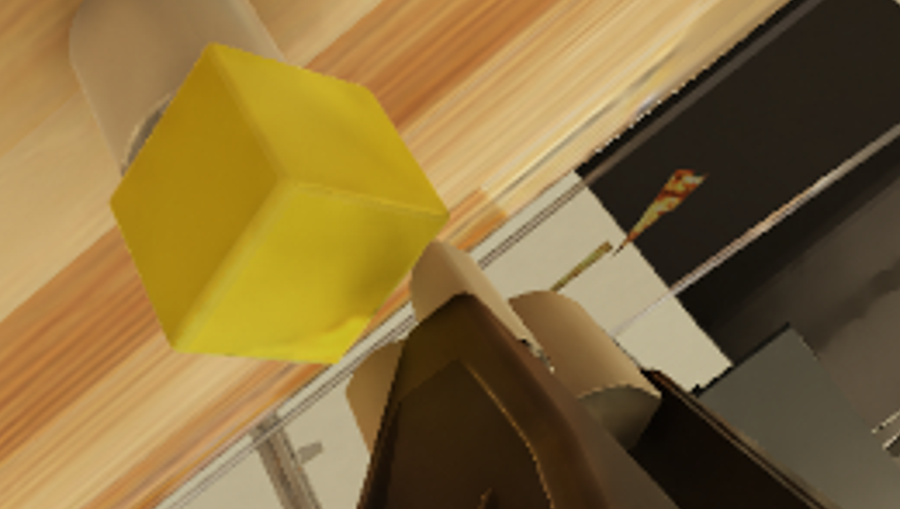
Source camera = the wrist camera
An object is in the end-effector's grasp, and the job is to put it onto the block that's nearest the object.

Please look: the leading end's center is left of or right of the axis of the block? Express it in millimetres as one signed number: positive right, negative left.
+12.1
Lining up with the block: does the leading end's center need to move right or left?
Left
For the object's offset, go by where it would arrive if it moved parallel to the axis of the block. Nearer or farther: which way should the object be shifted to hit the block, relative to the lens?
Nearer
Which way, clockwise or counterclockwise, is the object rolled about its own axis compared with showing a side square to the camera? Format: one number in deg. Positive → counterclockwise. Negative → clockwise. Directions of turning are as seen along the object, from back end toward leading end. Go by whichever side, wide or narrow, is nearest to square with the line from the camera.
+30.7
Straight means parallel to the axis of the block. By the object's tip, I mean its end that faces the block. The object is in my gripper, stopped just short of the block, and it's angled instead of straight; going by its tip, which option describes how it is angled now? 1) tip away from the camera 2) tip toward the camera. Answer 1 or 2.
1
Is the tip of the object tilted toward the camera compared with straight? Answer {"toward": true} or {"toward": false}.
{"toward": false}
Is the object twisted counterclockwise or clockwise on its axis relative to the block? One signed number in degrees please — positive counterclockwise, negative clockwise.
-1.7
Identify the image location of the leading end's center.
(464, 348)
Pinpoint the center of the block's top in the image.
(317, 285)
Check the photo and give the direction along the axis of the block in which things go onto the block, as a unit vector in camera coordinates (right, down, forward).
[-0.45, -0.63, 0.63]
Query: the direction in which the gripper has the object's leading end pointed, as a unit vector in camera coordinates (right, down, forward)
[-0.27, -0.30, 0.92]
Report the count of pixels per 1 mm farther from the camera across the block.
4.6
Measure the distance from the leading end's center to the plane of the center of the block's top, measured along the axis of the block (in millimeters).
13.1 mm
